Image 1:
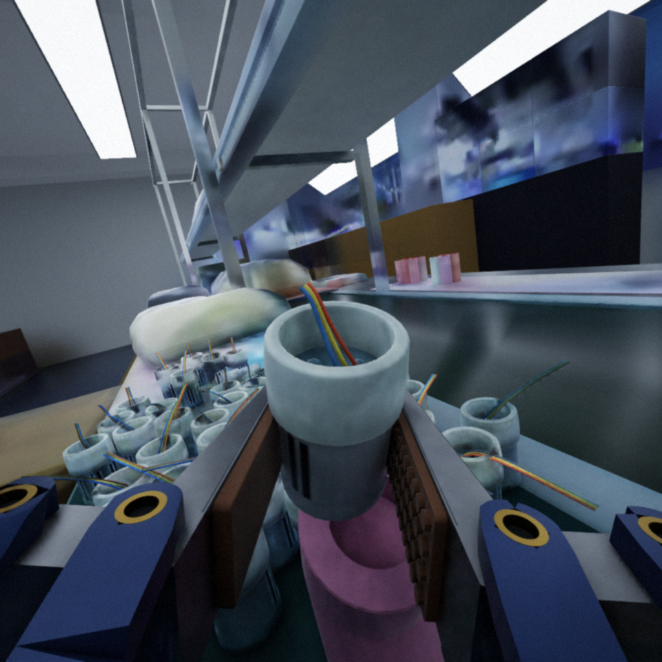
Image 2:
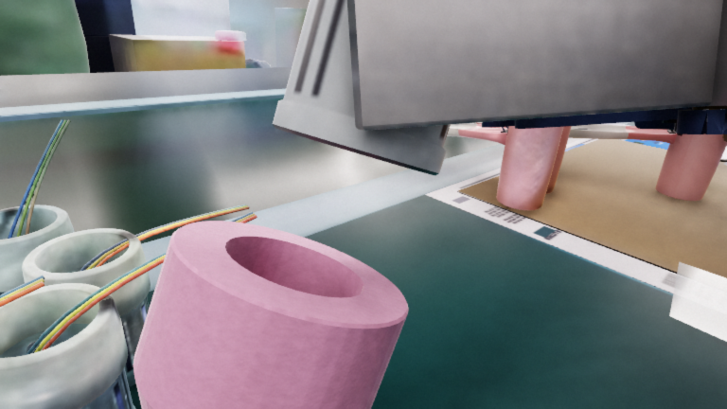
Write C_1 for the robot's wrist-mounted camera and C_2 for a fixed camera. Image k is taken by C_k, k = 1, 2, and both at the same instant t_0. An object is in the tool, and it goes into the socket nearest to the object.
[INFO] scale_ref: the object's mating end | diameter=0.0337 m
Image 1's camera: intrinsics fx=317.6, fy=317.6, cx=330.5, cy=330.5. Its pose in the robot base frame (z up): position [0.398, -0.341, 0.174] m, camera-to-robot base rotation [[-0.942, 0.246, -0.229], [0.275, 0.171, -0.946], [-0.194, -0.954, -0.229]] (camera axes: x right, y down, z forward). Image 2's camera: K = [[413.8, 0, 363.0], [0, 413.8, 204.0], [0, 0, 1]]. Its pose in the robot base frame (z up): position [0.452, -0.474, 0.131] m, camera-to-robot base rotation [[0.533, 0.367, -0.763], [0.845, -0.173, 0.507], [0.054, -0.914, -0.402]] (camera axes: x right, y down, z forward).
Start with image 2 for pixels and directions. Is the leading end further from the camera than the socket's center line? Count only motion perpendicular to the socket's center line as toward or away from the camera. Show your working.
Image 2: leading end at (355, 151), socket at (297, 263)
Image 1: leading end at (334, 468), socket at (373, 515)
Let g be the gap along the axis, d the offset away from image 2's camera, and s the offset to the right in image 2
s ≈ 3.9 mm
In image 2 it looks 24.4 mm out along the axis: 0.96 g + 0.29 d - 0.01 s = 24.4
In image 1 it looks -14.7 mm across the axis (right is positive): 1.0 d + 0.01 s = -14.7
Solving: g = 29.9 mm, d = -14.7 mm
Answer: no
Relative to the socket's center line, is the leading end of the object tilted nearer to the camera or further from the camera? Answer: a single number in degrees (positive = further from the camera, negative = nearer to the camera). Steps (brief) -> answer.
If it were straight, the object would be seen about 90° from end-on
It's seen about 89° from end-on
Its back end leans 90 - 89 = 1° nearer to the camera, so its leading end points further from the camera
Answer: 1
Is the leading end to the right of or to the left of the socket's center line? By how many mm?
3.9 mm right
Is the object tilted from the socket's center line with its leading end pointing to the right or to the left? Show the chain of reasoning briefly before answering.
Leading end at (355, 151)
10 mm back along its center line: (370, 102)
If it were straight, that would be at (373, 103)
The difference has a component of 3.0 px to the left
At about 5.11 px/mm, that's 3.0 / 5.11 = 0.6 mm
Its back end leans asin(0.6 / 10) = 3° that way, so its leading end points to the right
Answer: right
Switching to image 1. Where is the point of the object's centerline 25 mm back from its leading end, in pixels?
(335, 413)
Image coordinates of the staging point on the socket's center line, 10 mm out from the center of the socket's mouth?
(375, 501)
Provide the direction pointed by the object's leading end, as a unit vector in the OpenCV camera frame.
[-0.01, 0.86, 0.51]
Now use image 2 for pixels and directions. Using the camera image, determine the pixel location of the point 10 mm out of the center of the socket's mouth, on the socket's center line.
(311, 225)
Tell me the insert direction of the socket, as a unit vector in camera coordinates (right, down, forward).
[-0.34, 0.93, 0.11]
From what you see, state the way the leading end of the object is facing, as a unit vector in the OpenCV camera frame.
[-0.28, 0.95, 0.13]
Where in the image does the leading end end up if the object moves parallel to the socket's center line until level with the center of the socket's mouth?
(307, 289)
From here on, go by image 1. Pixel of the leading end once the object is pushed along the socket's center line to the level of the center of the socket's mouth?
(333, 515)
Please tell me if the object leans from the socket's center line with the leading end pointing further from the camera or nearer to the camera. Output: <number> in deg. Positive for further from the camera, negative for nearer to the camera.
-3
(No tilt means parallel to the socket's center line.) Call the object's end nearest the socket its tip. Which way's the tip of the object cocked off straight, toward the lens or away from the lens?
Toward
